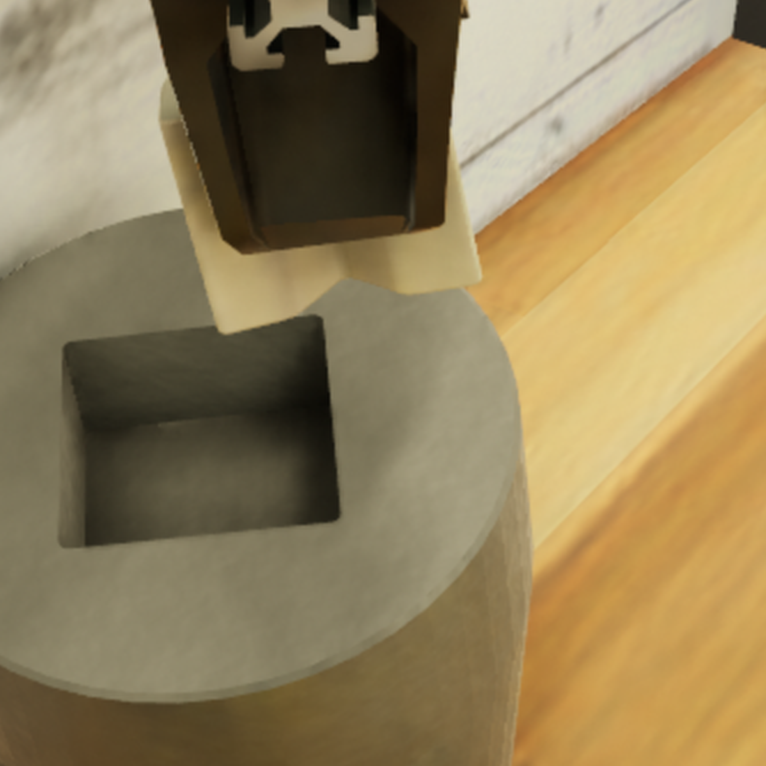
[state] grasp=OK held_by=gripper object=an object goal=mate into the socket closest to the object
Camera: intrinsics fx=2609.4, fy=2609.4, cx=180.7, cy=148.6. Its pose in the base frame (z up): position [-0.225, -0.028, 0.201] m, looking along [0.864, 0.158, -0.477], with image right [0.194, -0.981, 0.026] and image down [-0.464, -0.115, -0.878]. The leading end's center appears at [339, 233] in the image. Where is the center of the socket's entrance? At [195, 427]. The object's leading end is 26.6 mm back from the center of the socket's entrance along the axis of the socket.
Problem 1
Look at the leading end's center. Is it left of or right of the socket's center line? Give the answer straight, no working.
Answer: right
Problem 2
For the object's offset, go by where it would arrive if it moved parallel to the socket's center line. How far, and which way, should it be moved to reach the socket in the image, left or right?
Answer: 17.5 mm left
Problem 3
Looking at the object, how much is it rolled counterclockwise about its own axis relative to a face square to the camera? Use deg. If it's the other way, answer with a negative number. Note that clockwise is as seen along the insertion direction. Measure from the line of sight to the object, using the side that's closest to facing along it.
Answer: -4
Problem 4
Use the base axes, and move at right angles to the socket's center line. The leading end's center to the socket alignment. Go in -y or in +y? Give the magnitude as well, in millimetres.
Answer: +y, 17.4 mm
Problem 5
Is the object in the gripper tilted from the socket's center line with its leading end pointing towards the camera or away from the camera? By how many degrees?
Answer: towards, 9 degrees
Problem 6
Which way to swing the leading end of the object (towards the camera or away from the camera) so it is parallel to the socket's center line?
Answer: away
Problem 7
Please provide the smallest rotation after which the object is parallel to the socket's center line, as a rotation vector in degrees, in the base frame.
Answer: [6, -7, 3]
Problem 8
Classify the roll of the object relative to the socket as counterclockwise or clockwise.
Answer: counterclockwise
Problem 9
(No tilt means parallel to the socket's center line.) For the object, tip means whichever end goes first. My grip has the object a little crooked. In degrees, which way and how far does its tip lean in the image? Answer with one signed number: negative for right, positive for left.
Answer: -4°
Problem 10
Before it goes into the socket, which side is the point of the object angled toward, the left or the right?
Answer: It's angled toward the right.
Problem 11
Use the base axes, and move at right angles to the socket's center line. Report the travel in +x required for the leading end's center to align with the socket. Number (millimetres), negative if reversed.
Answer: -2.1
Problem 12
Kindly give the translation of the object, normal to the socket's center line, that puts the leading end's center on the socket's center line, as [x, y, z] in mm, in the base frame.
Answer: [-2.1, 17.4, -2.8]
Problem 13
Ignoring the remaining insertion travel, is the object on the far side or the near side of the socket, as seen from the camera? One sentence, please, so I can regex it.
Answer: It is on the near side.
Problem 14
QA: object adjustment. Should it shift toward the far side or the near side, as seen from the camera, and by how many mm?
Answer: Far side, 2.7 mm
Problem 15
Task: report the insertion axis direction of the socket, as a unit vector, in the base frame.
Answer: [0.28, -0.12, -0.95]
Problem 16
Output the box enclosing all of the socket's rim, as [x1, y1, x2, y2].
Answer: [56, 313, 340, 550]
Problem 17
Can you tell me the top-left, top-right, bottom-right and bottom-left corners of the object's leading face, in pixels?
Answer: [207, 185], [453, 135], [483, 285], [217, 338]
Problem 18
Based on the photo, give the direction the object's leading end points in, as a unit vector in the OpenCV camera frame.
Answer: [0.23, 0.80, 0.55]
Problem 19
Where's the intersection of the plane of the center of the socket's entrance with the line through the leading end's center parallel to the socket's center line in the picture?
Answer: [367, 415]
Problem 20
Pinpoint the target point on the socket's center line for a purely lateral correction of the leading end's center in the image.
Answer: [155, 247]
